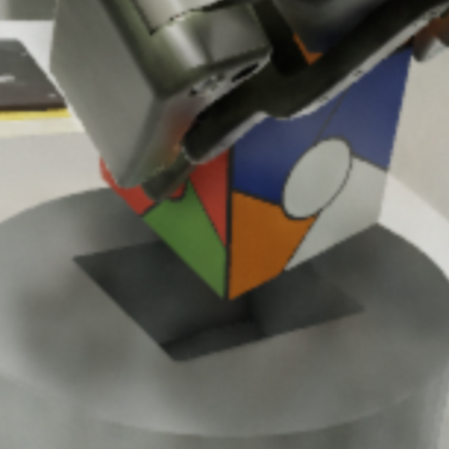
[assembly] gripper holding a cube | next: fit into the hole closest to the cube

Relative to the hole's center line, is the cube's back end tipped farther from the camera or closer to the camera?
Closer

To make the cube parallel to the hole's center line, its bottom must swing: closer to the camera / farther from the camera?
Closer

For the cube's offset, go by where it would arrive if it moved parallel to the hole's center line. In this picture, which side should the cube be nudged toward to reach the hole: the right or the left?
It should be nudged toward the left.

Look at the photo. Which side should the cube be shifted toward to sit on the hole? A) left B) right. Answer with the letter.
A

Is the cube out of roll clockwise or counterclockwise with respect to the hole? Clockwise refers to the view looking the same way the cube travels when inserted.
Counterclockwise

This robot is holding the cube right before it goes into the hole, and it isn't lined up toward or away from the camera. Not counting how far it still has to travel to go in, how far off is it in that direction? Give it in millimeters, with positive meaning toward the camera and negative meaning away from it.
-28.3 mm

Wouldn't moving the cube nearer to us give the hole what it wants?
Yes

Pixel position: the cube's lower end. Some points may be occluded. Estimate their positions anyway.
[242, 200]

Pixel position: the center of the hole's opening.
[219, 284]

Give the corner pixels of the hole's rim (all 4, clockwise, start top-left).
[70, 257], [252, 221], [367, 310], [176, 363]

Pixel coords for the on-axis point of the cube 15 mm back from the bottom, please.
[244, 157]

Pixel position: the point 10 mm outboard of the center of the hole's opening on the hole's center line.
[219, 250]

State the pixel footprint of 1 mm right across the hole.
3.7

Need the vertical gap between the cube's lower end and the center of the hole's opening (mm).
11.8

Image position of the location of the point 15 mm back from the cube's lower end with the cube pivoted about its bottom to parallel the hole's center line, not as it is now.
[244, 148]

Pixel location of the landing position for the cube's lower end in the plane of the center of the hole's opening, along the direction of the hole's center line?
[241, 239]

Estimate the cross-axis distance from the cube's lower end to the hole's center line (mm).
29.0
